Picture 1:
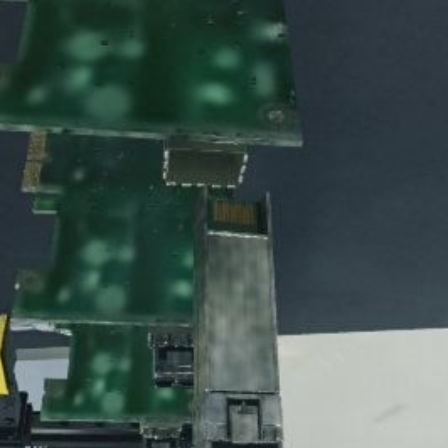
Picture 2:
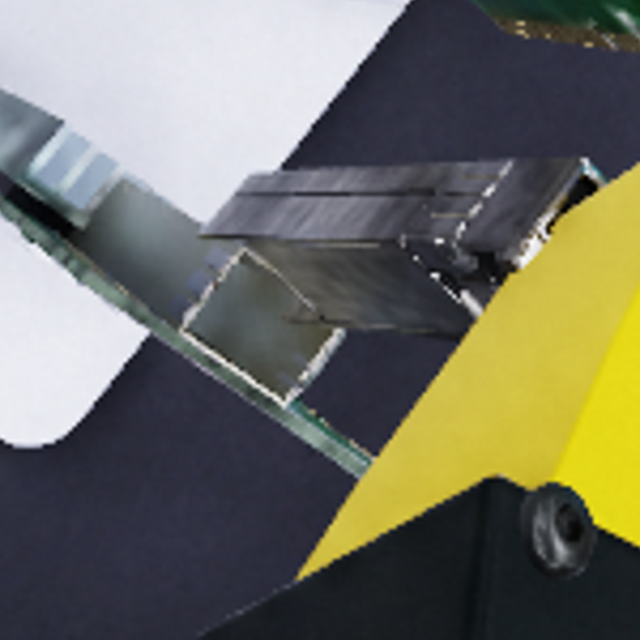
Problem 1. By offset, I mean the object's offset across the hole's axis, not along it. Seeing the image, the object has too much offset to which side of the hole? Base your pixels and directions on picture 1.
The right
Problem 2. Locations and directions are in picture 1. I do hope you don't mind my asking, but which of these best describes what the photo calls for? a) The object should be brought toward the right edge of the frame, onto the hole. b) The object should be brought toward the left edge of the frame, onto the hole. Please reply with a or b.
b
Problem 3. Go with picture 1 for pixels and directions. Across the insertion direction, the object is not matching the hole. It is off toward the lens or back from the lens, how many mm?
Back from the lens, 7.0 mm.
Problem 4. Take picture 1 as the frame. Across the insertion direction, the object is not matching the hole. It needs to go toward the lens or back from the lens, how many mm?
Toward the lens, 7.0 mm.
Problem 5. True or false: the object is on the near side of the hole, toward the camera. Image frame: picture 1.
False
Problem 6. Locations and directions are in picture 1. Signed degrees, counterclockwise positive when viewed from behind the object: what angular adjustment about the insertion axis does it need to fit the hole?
+8
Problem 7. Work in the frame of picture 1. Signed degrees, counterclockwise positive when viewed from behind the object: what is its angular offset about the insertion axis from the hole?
-8
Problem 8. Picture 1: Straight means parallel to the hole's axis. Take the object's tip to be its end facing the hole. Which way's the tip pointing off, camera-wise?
Toward the camera.
